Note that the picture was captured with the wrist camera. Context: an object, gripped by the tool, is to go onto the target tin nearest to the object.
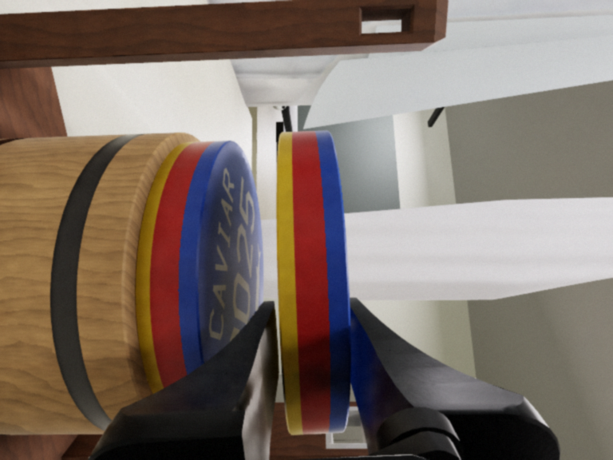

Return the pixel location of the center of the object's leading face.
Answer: (287, 274)

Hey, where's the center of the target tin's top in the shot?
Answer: (243, 273)

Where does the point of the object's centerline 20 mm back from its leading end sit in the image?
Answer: (330, 273)

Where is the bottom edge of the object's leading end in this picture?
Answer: (292, 420)

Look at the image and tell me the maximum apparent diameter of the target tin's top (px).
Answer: 279 px

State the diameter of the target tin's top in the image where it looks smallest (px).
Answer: 66 px

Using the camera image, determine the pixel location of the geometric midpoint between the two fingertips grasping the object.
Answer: (311, 323)

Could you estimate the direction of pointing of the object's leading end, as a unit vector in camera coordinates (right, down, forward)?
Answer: [-1.00, 0.04, -0.01]

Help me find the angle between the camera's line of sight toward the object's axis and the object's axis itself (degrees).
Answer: 87°

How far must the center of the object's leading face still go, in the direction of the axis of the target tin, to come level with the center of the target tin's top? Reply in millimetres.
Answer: 23.1 mm

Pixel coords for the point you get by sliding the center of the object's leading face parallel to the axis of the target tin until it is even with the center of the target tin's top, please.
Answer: (238, 275)

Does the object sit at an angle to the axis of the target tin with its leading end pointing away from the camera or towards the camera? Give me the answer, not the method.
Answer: Towards

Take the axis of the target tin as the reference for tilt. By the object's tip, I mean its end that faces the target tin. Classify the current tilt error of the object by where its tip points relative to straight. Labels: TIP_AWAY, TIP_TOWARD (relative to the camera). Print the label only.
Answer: TIP_TOWARD

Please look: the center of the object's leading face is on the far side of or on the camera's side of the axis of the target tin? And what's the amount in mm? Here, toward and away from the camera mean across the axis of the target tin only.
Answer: Hard to tell from this view: probably between 16.0 mm to the camera's side and 6.0 mm to the camera's side. I'd look again from closer, or from another side.

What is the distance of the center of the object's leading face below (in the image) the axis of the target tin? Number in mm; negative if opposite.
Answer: 1.1

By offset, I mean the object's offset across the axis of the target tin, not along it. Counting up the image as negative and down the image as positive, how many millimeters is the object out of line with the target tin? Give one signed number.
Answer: +1.1 mm

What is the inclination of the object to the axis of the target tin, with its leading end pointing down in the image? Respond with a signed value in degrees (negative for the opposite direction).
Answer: 1

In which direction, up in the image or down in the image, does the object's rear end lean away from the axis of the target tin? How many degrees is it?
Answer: Up, 1°

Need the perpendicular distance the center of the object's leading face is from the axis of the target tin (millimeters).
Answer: 9.6 mm
